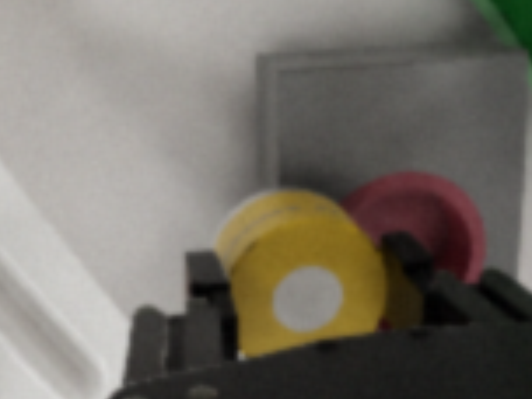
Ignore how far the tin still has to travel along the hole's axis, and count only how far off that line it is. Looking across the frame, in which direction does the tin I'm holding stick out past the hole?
To the left.

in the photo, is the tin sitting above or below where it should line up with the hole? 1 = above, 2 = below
1
